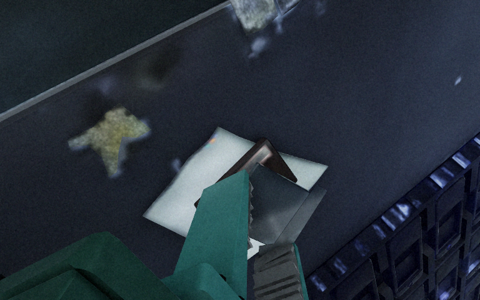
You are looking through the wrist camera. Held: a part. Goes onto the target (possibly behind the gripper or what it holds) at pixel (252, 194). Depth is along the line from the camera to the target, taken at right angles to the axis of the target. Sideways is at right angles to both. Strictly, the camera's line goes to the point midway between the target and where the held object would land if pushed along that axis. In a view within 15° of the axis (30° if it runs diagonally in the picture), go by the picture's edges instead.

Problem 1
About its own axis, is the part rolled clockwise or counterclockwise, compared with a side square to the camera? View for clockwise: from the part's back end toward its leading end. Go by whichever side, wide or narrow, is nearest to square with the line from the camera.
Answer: Counterclockwise

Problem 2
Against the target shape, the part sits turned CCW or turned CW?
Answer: CCW

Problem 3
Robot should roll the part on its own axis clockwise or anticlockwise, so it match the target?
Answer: clockwise

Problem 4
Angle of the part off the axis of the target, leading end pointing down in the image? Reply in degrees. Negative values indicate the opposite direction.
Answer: -10

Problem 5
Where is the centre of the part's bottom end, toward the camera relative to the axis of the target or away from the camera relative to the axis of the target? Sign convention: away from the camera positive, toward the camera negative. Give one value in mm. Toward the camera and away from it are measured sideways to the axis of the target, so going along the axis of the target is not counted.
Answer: -0.6

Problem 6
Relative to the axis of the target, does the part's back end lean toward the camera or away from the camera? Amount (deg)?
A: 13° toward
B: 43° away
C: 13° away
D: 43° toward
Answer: A
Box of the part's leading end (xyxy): [216, 161, 309, 244]
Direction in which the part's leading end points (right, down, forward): [-0.20, -0.32, 0.93]
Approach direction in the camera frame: [-0.45, -0.34, 0.82]
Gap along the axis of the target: 13.3 mm
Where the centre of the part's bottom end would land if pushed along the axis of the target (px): x=251, y=193
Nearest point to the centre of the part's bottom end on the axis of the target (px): x=264, y=206
